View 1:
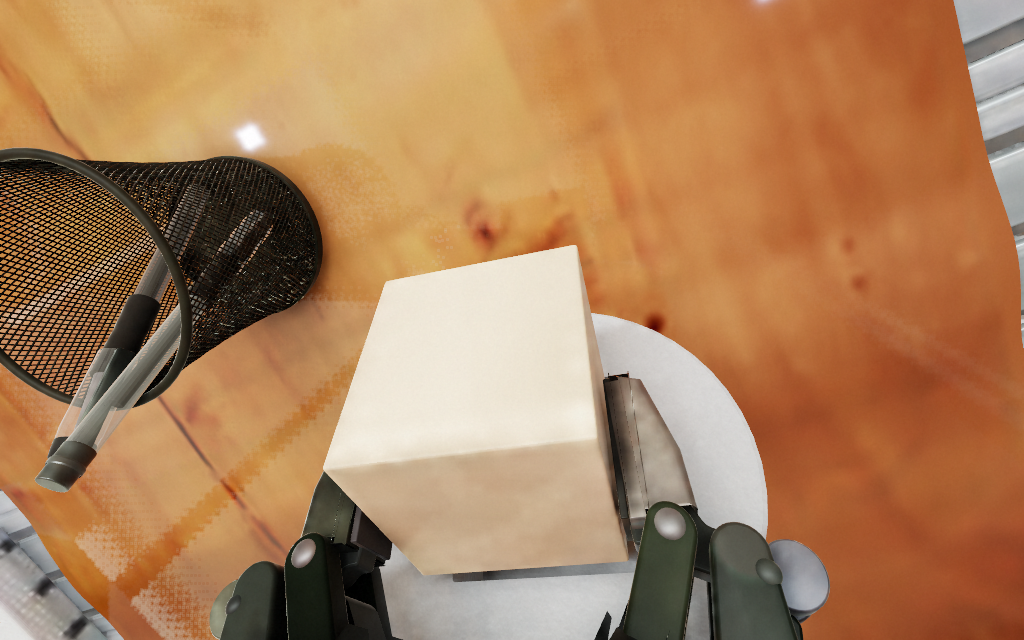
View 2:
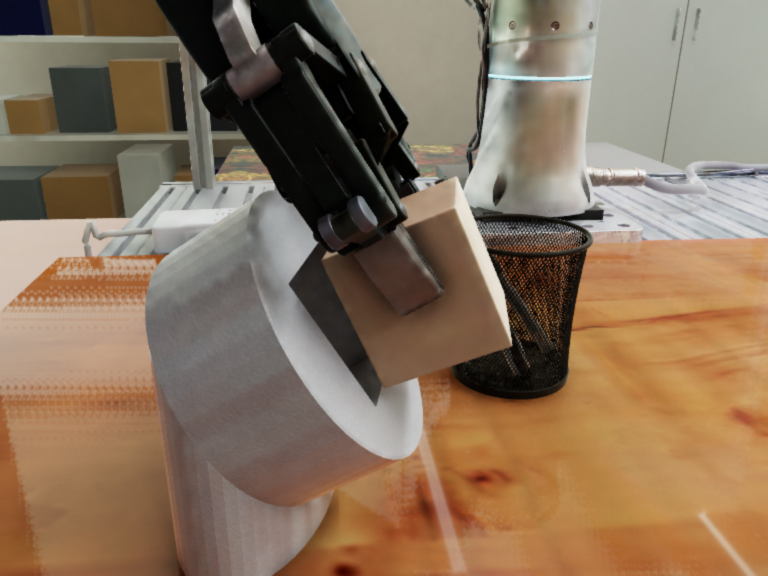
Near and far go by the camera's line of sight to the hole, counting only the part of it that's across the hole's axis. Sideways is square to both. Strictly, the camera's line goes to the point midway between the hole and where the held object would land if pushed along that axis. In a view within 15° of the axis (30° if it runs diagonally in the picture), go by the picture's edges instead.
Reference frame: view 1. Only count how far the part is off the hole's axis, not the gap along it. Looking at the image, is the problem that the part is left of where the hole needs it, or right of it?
It's left of it.

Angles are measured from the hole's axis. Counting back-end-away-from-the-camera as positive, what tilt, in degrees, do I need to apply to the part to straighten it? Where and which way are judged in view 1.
-8.2 degrees
